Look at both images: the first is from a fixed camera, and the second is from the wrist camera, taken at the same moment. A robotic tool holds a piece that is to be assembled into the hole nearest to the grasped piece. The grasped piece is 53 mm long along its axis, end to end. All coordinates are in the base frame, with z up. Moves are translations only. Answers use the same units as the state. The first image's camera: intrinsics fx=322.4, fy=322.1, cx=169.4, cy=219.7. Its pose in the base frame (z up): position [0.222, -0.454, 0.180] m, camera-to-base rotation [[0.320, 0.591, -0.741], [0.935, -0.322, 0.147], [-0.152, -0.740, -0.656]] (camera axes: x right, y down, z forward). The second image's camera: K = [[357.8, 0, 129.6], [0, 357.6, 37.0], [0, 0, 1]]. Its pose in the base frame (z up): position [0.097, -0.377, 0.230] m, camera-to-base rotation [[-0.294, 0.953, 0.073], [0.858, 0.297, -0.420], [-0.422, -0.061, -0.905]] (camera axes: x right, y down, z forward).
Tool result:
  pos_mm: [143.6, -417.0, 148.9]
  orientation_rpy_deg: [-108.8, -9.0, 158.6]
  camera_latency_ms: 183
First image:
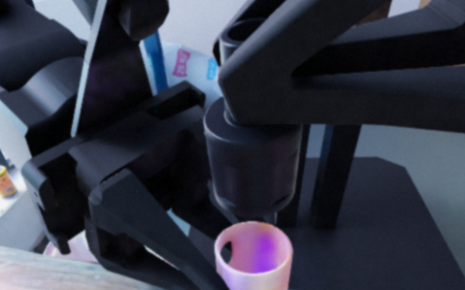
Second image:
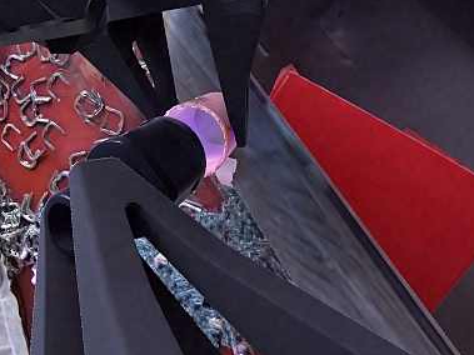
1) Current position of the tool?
[143.6, -417.0, 148.9]
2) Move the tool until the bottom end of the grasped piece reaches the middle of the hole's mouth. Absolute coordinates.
[144.2, -417.2, 120.1]
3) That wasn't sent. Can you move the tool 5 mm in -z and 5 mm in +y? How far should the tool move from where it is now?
[0.0, 5.0, -5.0]
